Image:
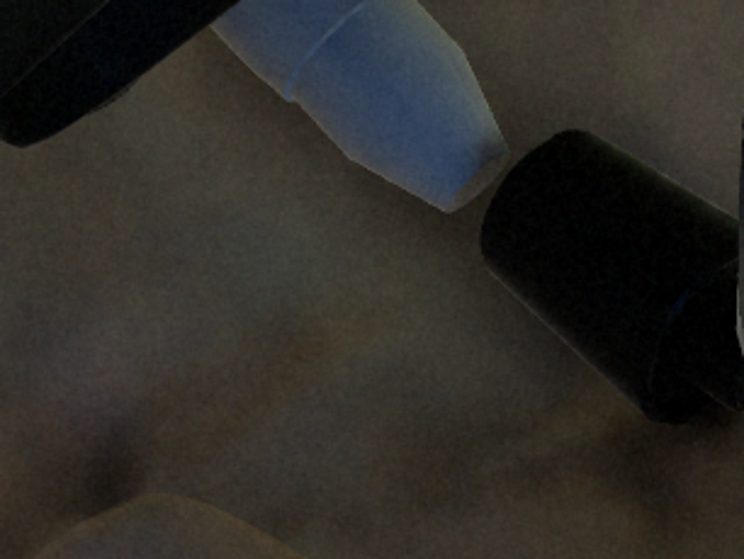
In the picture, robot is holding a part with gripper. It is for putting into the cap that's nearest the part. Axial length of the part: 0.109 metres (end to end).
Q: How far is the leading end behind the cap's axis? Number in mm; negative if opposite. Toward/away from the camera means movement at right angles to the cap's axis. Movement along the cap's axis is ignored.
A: -1
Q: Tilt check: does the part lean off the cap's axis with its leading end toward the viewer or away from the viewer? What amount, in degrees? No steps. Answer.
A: away, 19.6 deg
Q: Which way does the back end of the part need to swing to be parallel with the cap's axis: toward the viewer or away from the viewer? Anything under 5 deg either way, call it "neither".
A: away
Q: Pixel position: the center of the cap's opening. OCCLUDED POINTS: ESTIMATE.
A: [541, 201]
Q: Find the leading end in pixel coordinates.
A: [478, 182]
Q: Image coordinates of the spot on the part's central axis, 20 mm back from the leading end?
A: [333, 26]
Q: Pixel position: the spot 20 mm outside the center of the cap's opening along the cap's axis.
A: [393, 90]
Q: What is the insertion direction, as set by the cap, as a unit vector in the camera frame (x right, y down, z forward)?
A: [0.68, 0.56, -0.47]
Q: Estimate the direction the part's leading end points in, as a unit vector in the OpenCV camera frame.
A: [0.67, 0.73, -0.13]
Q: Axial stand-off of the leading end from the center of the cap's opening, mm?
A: 6 mm
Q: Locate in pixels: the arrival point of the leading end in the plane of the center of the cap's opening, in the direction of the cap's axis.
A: [522, 216]
